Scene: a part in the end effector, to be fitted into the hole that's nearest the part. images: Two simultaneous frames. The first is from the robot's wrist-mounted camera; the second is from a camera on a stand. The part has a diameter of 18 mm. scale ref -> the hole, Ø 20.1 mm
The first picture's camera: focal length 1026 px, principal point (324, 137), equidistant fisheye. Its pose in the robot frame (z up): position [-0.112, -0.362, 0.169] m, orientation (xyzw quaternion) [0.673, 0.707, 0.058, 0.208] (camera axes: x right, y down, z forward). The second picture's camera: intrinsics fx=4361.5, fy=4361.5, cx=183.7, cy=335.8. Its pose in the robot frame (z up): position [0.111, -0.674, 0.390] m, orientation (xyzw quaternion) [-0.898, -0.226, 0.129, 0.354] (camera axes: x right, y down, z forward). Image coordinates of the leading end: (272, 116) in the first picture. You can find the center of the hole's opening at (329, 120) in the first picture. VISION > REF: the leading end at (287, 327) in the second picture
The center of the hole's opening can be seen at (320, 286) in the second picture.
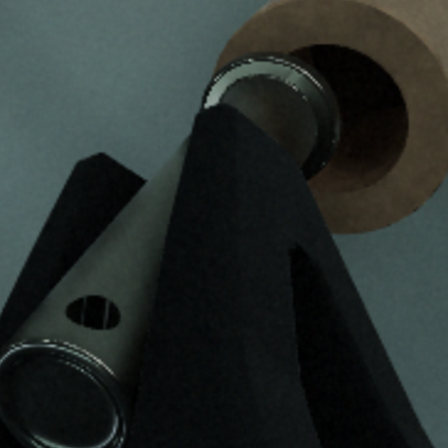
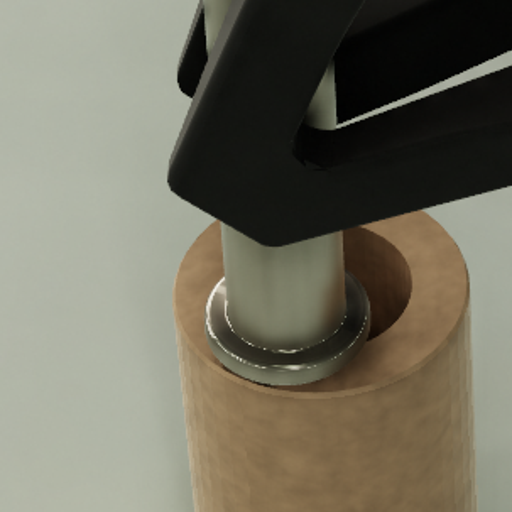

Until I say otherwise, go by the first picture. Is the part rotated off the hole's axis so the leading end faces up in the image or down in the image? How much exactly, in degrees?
1° up
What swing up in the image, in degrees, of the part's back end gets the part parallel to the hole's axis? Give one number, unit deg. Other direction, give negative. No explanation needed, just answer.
1
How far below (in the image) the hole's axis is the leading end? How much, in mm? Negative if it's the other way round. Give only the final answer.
0.0
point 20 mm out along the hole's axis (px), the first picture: (290, 184)
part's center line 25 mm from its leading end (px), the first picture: (211, 200)
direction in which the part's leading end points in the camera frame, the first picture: [0.21, -0.37, 0.90]
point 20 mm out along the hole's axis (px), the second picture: (310, 154)
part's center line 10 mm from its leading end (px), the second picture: (283, 262)
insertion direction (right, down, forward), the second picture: [0.07, 0.69, 0.72]
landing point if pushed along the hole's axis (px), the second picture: (288, 329)
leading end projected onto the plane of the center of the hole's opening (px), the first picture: (273, 115)
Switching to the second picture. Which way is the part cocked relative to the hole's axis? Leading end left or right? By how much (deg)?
1° left
